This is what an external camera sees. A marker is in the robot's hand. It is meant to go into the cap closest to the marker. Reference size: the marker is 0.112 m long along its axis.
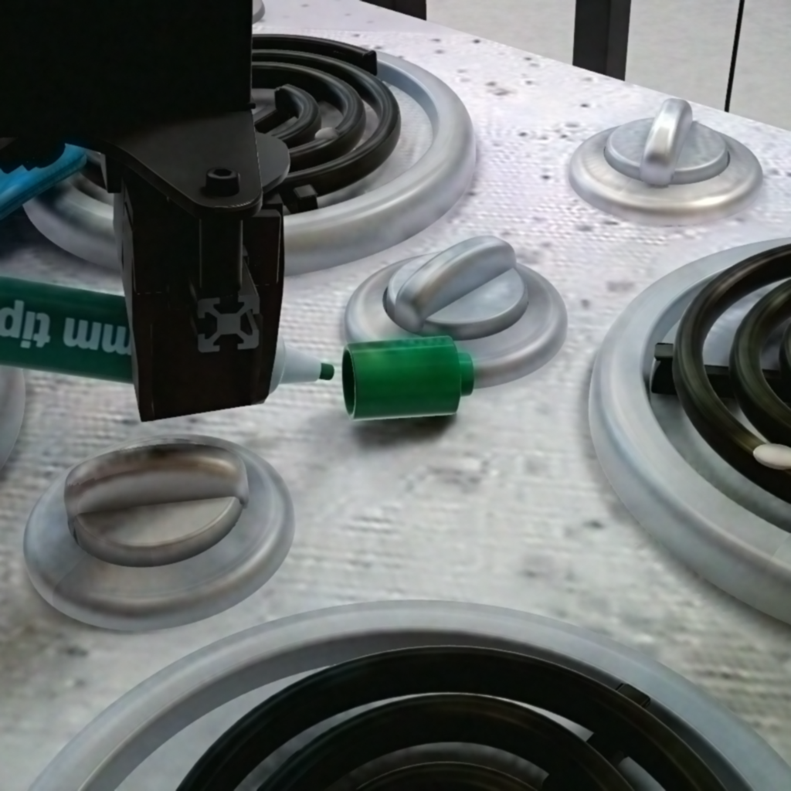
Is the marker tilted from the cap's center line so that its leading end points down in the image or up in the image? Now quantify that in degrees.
12° down
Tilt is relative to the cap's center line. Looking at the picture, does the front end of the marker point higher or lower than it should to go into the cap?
lower
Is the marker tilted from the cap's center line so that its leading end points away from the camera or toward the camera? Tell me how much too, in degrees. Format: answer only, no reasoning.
13° away
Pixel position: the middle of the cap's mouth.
[348, 382]
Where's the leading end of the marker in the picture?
[332, 372]
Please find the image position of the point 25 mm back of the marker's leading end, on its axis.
[223, 355]
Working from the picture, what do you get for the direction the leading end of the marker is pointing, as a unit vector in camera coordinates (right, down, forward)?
[0.90, 0.14, 0.42]
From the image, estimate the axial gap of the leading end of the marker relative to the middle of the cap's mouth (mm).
3.2
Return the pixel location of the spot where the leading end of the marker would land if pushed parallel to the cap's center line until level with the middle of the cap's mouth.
[346, 371]
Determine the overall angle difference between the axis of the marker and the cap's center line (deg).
18
